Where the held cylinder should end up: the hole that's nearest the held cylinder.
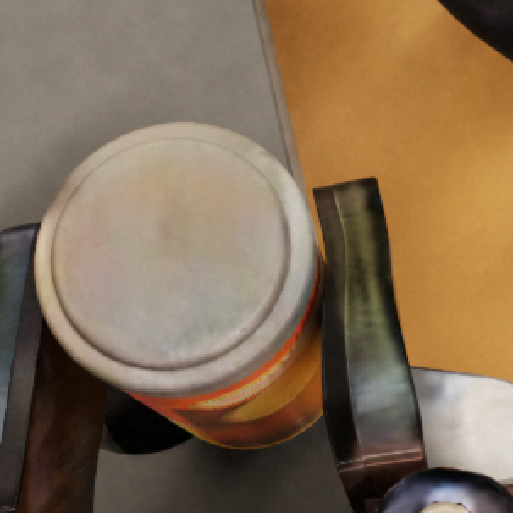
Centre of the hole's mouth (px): (139, 352)
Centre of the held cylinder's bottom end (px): (249, 348)
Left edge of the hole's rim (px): (41, 354)
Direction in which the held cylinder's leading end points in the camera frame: [0.12, 0.31, 0.94]
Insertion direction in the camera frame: [0.11, 0.29, 0.95]
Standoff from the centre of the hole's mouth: 3 mm
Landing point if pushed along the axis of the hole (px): (251, 351)
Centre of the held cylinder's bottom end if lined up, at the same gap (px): (135, 349)
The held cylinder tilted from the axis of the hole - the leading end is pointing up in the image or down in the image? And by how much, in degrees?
0.8° down
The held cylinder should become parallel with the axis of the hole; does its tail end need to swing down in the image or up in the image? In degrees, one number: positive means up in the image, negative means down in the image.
-0.8
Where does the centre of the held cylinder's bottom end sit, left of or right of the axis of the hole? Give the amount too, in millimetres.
15 mm right
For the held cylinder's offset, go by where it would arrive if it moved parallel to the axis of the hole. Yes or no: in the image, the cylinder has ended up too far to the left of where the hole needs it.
No
